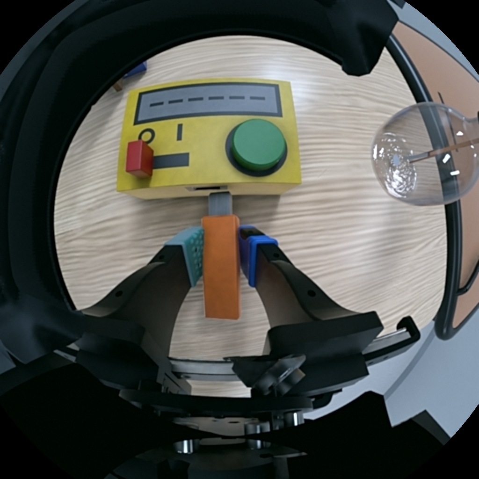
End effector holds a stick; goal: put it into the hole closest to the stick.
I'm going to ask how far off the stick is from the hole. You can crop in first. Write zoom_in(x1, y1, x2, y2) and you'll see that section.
zoom_in(190, 160, 310, 280)
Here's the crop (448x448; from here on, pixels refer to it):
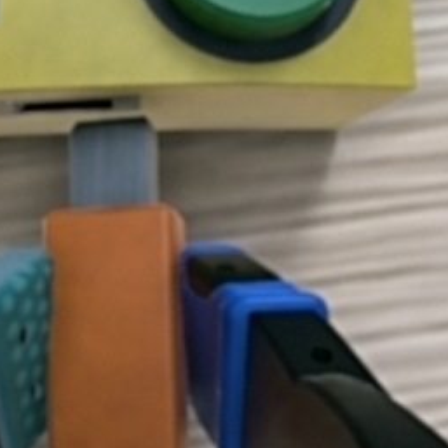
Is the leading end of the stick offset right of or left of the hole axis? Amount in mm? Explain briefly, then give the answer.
Leading end at (113,121), hole at (63,105)
Gap along the axis ≈ 3.0 mm
Pushed straight in, it lands at (113,102)
Its miss has a component of 49.4 px right
Scale that way ≈ 6.42 px/mm
Offset = 49.4 / 6.42 = 7.7 mm
=> Right, 7.7 mm
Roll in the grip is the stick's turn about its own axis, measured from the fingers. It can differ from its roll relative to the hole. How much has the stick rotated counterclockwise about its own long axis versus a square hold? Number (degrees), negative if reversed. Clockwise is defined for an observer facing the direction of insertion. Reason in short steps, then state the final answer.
Across its leading end, its midline runs from (75,124) to (153,117)
Square in the fingers, that would run from (73,122) to (154,120)
So it's rolled about 12° counterclockwise
=> 12
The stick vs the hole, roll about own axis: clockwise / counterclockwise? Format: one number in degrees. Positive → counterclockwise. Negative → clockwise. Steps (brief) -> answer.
Across its leading end, its midline runs from (75,124) to (153,117)
Matched to the hole, that would run from (73,122) to (154,120)
So it's rolled about 14° counterclockwise
=> 14
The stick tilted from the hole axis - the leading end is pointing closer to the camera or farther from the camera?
Farther
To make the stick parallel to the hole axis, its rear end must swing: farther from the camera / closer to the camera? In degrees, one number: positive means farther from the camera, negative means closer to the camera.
7
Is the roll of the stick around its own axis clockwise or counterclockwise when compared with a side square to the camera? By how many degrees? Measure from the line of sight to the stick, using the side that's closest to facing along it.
Counterclockwise, 16°
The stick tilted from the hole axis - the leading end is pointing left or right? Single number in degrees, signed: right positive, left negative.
1
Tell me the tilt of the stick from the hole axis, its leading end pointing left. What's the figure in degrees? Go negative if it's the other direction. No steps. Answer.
-1
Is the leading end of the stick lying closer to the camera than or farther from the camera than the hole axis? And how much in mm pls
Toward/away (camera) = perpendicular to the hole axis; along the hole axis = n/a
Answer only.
Closer, 2.0 mm
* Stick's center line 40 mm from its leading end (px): (117,383)
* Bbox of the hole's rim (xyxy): [13, 99, 111, 111]
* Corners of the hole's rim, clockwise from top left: (13,103), (109,99), (111,108), (21,111)
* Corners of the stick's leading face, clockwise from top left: (69,120), (148,113), (157,122), (80,129)
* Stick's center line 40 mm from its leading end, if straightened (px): (121,378)
